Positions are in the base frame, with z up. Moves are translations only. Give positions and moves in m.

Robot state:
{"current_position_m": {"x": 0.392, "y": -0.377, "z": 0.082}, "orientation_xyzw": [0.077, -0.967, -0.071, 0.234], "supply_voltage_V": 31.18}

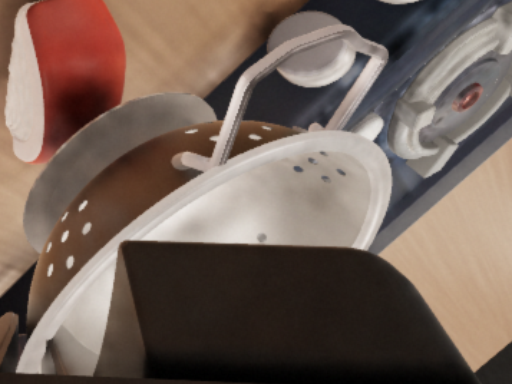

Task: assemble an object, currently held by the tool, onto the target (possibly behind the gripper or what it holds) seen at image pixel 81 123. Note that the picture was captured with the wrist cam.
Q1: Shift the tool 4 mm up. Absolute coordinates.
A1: {"x": 0.392, "y": -0.377, "z": 0.086}

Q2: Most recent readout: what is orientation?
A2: [0.077, -0.967, -0.071, 0.234]

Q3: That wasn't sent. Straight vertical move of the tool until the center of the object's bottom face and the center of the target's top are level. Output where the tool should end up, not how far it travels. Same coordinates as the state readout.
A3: {"x": 0.392, "y": -0.377, "z": 0.062}
